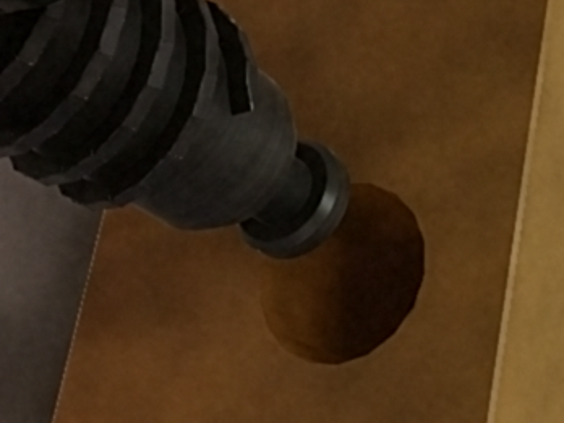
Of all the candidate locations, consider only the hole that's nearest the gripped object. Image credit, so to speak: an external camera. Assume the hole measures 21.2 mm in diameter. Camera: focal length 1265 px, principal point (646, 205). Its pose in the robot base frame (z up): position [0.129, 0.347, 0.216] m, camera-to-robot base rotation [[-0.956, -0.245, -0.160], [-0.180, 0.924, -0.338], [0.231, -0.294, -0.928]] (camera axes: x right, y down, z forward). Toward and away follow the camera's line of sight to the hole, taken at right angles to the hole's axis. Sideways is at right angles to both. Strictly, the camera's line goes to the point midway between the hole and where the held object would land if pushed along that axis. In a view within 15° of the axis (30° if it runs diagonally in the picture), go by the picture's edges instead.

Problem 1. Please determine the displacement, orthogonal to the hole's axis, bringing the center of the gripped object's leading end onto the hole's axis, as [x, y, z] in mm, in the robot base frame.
[4.8, 2.5, -3.2]
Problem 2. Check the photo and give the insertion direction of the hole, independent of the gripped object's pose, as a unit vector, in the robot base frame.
[-0.53, -0.07, -0.85]
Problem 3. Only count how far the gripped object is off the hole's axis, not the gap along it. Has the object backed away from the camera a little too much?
No
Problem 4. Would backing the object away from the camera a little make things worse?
No
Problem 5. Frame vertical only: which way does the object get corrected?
Toward the bottom
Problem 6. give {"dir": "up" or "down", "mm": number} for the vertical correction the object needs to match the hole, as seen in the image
{"dir": "down", "mm": 4.3}
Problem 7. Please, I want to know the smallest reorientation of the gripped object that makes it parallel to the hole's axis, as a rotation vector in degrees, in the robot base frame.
[-4, -4, 3]
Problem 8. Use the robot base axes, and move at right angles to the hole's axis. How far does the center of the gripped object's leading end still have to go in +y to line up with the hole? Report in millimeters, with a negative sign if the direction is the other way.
2.5
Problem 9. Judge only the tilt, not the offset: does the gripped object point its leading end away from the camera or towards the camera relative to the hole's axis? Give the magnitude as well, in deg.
Towards, 6°
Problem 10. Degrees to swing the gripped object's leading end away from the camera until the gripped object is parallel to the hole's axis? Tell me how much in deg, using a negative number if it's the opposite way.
6
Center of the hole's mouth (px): (340, 271)
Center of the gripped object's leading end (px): (303, 205)
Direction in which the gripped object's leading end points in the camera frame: [0.37, 0.40, 0.84]
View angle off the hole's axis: 36°
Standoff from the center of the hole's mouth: 17.0 mm
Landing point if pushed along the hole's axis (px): (389, 253)
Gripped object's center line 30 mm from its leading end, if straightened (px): (85, 86)
